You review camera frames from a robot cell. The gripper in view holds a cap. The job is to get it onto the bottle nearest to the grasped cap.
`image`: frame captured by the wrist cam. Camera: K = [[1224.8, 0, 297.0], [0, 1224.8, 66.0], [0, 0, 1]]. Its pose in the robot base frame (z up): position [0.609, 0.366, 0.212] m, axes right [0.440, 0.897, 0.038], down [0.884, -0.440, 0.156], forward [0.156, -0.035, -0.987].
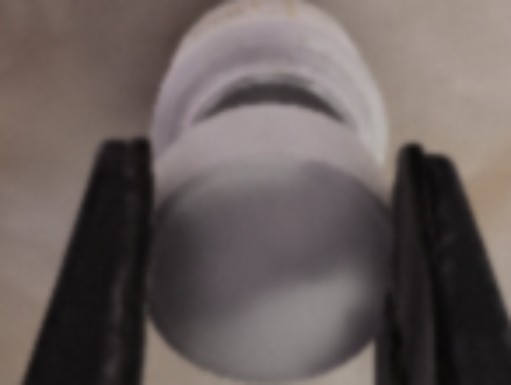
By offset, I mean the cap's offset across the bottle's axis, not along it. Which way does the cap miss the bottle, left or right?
left

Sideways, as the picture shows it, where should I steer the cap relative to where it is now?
Further right

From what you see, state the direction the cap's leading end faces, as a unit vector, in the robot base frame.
[-0.21, 0.08, -0.97]

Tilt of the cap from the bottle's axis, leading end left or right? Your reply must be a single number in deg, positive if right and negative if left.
-1

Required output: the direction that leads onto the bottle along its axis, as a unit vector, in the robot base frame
[0.00, 0.00, -1.00]

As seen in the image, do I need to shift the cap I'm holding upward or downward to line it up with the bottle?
upward

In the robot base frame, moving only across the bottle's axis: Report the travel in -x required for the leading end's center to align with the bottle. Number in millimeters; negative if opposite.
1

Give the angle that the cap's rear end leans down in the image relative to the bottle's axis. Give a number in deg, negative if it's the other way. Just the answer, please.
13

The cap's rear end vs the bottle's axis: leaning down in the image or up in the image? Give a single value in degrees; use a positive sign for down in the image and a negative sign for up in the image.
13

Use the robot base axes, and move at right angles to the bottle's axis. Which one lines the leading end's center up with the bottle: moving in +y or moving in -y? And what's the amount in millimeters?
+y, 1 mm

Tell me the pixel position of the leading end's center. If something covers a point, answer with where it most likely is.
(268, 217)

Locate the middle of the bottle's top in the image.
(272, 165)

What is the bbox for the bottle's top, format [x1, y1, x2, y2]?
[177, 72, 365, 255]

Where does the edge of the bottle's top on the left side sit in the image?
(176, 166)

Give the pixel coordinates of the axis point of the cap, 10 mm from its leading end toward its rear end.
(271, 262)

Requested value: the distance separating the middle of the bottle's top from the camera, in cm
15.9 cm

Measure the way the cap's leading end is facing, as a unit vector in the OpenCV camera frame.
[-0.05, -0.37, 0.93]

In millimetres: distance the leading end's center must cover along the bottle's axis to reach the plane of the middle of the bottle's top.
Unclear when looking along the axis: about 14 to 31 mm. A side view would help.

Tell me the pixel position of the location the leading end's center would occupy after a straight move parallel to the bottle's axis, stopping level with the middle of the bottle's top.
(266, 178)

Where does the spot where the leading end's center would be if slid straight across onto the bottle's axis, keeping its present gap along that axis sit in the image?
(275, 202)
